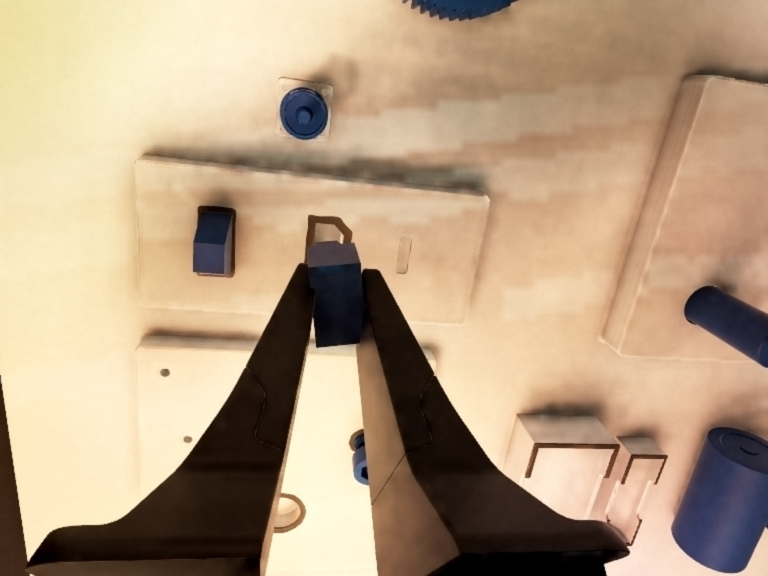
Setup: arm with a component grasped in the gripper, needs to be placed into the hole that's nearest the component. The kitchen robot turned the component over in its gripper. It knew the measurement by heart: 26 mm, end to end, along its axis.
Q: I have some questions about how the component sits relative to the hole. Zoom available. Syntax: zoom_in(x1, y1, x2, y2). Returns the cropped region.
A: zoom_in(220, 130, 420, 330)
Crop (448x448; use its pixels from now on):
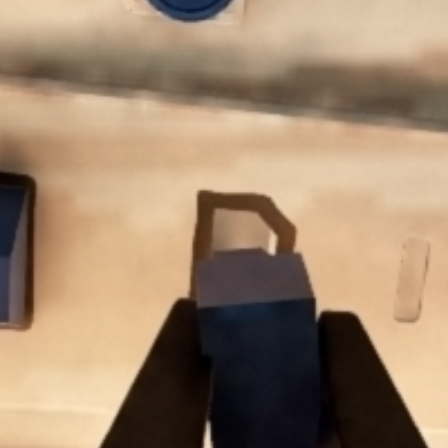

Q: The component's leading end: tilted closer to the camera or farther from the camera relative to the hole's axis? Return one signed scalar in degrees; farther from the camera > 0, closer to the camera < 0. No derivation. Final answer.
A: 0.1

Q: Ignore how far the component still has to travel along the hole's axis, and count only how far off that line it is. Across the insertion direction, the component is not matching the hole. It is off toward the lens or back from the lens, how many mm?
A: Toward the lens, 5.5 mm.

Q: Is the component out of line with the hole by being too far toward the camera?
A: Yes

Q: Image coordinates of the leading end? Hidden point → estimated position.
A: [251, 310]

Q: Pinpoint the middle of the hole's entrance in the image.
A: [241, 269]

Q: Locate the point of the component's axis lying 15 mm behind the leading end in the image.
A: [258, 355]

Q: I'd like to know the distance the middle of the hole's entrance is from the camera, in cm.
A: 18.3 cm

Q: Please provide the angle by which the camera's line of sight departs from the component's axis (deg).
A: 20.0

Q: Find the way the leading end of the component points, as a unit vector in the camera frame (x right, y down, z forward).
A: [-0.14, -0.37, 0.92]

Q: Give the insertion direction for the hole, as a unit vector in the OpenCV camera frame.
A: [-0.15, -0.37, 0.92]

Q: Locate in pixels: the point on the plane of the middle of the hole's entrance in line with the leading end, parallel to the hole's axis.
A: [238, 234]

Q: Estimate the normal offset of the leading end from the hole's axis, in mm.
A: 5.5
